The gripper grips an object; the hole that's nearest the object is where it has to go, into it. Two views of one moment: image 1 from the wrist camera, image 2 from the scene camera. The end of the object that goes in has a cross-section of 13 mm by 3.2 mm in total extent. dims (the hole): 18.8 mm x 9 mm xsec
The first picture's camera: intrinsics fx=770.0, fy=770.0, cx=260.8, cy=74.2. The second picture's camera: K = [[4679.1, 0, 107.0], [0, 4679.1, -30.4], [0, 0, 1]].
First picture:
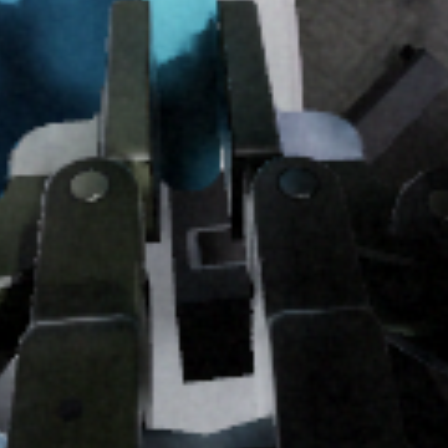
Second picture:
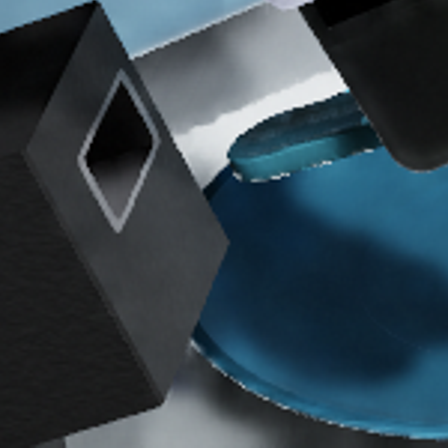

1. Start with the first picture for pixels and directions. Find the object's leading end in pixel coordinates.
[189, 187]
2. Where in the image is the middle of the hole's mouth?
[242, 243]
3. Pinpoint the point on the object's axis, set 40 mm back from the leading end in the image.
[180, 21]
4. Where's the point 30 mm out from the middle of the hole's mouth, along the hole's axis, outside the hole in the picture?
[241, 132]
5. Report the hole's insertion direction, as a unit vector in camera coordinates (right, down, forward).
[0.00, 0.79, 0.61]
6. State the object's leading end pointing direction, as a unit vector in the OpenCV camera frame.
[-0.01, 0.81, 0.59]
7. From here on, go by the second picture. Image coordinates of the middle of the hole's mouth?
[119, 150]
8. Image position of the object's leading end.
[232, 158]
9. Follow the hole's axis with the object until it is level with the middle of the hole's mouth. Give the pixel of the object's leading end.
[176, 176]
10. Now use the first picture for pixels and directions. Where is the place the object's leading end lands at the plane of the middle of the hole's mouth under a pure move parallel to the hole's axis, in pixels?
[191, 212]
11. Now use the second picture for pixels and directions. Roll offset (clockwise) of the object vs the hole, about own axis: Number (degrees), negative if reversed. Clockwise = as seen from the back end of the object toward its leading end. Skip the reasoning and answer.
+4
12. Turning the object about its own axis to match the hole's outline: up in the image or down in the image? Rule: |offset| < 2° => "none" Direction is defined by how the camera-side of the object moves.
Down
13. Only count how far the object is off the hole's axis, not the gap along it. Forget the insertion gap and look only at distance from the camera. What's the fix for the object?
Move it toward the camera.
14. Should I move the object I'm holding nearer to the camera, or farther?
I should move it nearer.
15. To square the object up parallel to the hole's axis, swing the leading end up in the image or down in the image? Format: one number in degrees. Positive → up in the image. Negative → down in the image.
-2
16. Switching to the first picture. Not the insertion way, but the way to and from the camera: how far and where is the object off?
9.3 mm too far from the camera
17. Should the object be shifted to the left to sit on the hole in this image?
No
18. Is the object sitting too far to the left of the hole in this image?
Yes
